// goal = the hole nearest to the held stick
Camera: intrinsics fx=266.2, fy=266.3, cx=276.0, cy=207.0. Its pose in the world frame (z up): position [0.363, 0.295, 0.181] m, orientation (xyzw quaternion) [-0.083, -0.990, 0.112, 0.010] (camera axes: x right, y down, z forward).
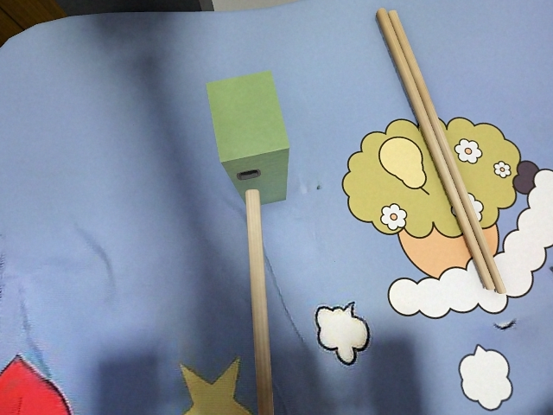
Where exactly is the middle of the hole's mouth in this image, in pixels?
(248, 174)

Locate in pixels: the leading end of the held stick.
(252, 190)

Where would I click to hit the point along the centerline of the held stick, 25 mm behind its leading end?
(255, 246)

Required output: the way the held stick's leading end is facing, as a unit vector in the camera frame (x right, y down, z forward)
[-0.07, -0.99, 0.16]

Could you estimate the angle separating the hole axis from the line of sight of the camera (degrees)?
69.4

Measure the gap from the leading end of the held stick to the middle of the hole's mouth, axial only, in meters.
0.007

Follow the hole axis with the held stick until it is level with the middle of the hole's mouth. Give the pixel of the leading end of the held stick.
(249, 177)

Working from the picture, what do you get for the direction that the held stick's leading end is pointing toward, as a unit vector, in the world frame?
[-0.09, -0.99, 0.07]

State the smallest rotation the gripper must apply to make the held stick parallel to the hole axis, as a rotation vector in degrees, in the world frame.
[4, 0, 8]

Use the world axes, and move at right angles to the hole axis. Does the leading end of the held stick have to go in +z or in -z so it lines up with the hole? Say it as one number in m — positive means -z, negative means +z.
-0.003

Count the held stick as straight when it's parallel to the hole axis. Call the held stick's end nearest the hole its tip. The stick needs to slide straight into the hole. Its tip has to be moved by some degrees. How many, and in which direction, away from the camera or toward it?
4.2 degrees, away from the camera.

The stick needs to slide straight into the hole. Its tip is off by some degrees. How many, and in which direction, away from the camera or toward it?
4.2 degrees, toward the camera.

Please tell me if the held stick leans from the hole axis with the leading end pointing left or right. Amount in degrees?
7.9 degrees right

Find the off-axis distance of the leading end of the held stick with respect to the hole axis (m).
0.003
